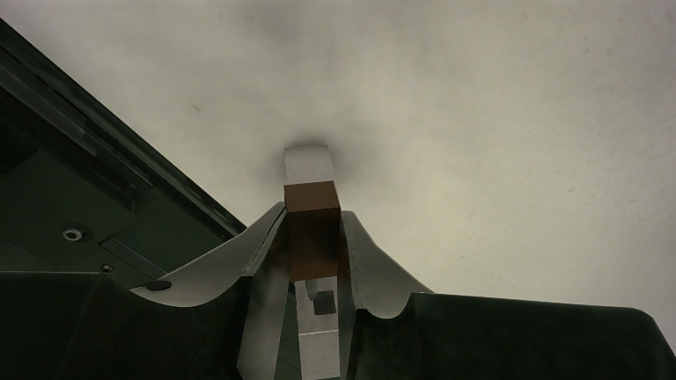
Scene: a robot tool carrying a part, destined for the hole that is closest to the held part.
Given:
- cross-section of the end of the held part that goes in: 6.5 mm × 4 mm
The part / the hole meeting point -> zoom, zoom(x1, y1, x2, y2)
zoom(250, 230, 350, 330)
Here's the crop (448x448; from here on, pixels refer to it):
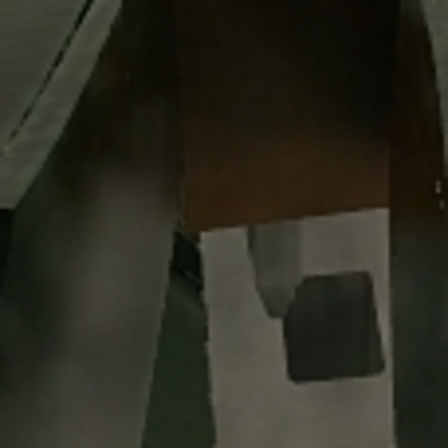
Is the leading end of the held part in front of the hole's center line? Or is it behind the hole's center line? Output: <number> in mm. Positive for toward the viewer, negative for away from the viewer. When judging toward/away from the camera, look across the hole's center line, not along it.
0
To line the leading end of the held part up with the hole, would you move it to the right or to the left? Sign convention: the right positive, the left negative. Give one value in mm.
5
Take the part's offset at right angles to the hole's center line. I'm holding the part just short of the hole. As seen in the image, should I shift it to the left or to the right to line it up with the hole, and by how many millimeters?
To the right, 5 mm
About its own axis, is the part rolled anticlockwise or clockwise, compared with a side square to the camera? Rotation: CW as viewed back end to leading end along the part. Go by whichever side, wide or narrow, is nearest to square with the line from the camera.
anticlockwise
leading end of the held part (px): (273, 303)
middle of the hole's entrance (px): (330, 325)
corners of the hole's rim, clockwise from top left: (276, 279), (370, 269), (386, 374), (288, 385)
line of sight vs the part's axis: 35°
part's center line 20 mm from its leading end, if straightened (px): (268, 159)
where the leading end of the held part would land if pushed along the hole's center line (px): (274, 325)
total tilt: 1°
